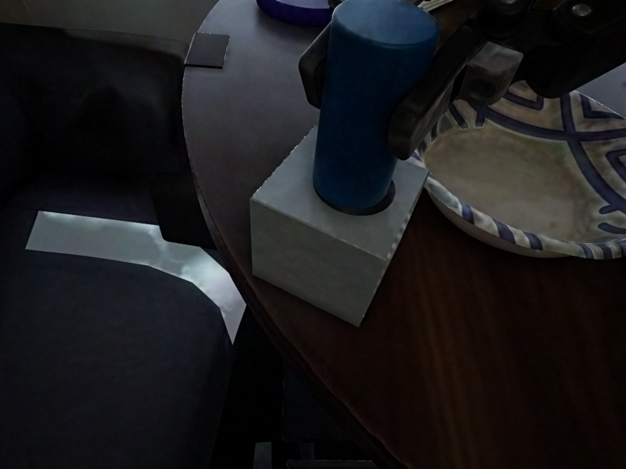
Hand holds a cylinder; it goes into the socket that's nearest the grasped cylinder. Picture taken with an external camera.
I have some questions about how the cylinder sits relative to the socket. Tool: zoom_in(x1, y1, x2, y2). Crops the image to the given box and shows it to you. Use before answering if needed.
zoom_in(240, 0, 590, 350)
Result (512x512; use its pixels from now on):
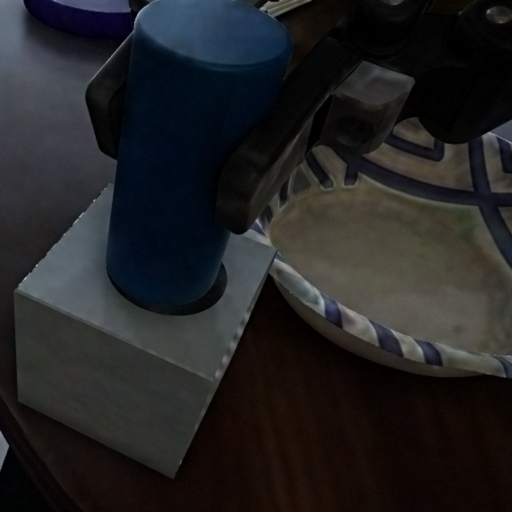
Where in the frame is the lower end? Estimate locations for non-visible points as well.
[160, 265]
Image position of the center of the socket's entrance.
[167, 269]
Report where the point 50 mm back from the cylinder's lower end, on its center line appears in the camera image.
[203, 80]
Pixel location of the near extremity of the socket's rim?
[156, 313]
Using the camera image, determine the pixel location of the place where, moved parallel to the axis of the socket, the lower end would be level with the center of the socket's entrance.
[159, 272]
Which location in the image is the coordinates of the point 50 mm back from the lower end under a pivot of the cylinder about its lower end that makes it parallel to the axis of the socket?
[203, 79]
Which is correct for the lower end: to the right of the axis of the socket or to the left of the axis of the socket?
left
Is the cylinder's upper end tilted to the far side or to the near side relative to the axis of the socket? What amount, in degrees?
near side, 0.7 deg
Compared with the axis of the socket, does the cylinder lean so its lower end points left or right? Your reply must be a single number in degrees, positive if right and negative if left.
0.1
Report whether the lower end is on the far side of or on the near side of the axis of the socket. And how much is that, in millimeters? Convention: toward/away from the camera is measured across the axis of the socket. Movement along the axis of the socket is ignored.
near side, 1.7 mm
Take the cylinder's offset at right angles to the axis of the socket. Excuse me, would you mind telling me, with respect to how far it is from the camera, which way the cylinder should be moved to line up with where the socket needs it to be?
Farther from the camera
